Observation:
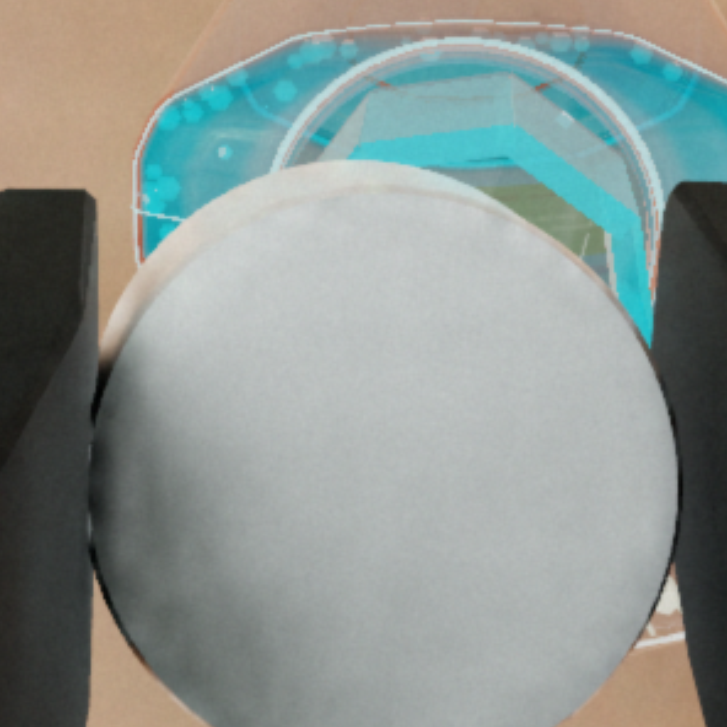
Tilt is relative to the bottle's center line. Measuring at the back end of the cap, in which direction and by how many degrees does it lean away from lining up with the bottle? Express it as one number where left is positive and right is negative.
-5°
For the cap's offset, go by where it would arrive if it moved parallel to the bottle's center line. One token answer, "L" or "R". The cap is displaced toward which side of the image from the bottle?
L
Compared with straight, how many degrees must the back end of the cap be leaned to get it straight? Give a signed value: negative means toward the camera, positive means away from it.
+10°
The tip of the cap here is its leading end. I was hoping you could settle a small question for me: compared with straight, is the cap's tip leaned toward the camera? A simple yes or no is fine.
No
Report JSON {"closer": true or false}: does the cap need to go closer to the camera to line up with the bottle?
{"closer": true}
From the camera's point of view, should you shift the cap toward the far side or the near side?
The near side
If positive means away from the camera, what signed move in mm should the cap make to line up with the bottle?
-4.0 mm
